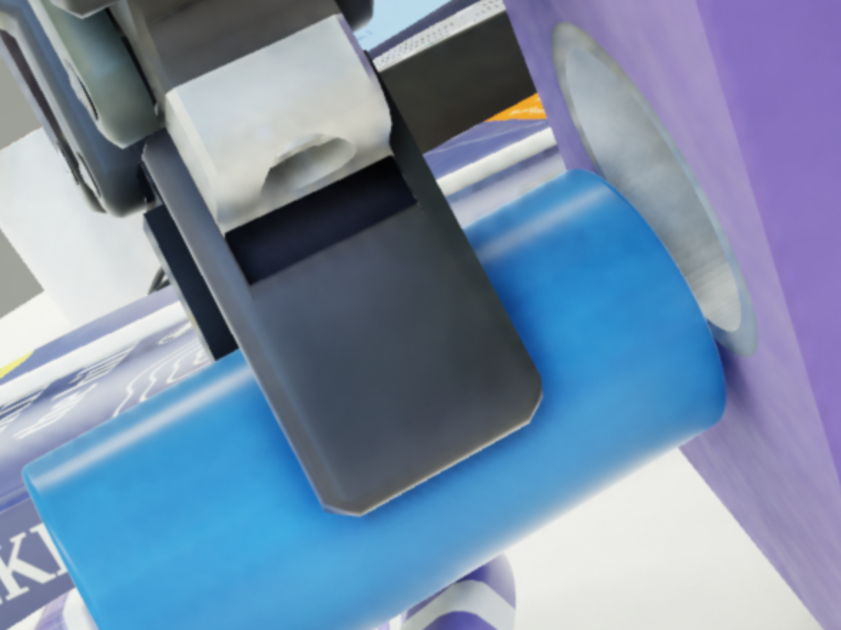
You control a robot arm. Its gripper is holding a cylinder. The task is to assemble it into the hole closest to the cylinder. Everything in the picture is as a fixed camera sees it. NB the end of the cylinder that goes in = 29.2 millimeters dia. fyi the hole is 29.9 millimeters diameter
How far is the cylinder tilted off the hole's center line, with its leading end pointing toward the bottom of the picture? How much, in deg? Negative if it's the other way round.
0
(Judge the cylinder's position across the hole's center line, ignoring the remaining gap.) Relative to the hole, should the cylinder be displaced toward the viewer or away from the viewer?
Toward the viewer
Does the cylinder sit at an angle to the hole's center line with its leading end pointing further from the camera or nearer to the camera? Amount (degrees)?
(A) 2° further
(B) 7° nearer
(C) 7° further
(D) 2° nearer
C
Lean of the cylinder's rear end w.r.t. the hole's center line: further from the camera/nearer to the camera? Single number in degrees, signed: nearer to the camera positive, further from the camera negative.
7
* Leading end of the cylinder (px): [643, 294]
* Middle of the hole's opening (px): [649, 189]
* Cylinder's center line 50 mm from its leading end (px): [196, 553]
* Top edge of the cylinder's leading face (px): [570, 168]
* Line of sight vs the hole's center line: 77°
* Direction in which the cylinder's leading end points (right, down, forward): [0.85, -0.45, 0.26]
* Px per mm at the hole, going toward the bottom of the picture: 10.9
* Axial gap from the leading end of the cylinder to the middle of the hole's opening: 2.5 mm
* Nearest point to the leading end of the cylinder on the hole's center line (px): [626, 203]
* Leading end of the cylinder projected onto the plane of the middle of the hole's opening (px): [664, 281]
